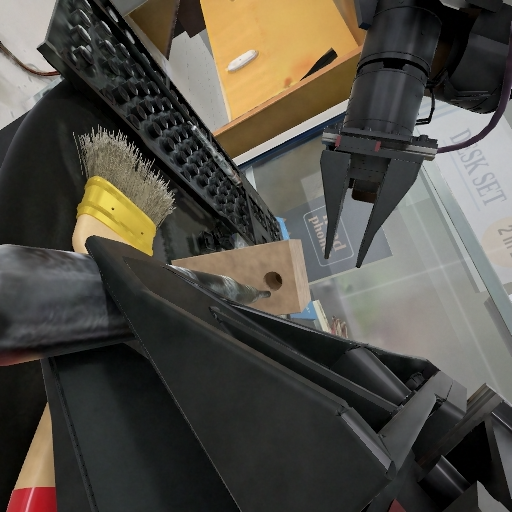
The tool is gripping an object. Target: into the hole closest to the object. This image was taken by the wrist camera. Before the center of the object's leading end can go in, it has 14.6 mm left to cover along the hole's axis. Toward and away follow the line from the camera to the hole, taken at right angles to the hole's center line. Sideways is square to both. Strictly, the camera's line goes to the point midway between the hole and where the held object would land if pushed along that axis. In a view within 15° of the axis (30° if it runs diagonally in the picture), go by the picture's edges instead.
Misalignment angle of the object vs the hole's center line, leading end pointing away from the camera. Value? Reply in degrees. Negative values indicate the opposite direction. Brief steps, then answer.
Leading end at (267, 294)
50 mm back along its center line: (226, 295)
If it were straight, that would be at (238, 311)
The difference has a component of 4.4 px farther from the camera
At about 2.01 px/mm, that's 4.4 / 2.01 = 2.2 mm
Its tail end leans asin(2.2 / 50) = 3° that way, so its leading end points closer to the camera
Final answer: -3
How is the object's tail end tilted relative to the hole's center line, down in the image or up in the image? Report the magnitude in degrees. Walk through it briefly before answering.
Leading end at (267, 294)
50 mm back along its center line: (226, 295)
If it were straight, that would be at (238, 311)
The difference has a component of 19.9 px up in the image
At about 2.19 px/mm, that's 19.9 / 2.19 = 9.1 mm
Its tail end leans asin(9.1 / 50) = 10° that way, so its leading end points down in the image
Final answer: Up, 10°
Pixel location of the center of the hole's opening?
(272, 281)
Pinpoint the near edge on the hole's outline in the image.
(281, 276)
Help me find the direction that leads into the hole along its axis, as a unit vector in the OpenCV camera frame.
[0.30, -0.05, 0.95]
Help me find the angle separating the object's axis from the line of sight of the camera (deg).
22°
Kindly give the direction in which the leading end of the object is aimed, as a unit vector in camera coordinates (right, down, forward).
[0.41, 0.09, 0.91]
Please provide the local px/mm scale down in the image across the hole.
1.6
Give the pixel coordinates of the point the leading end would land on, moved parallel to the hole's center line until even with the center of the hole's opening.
(273, 290)
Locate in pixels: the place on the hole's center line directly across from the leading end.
(266, 284)
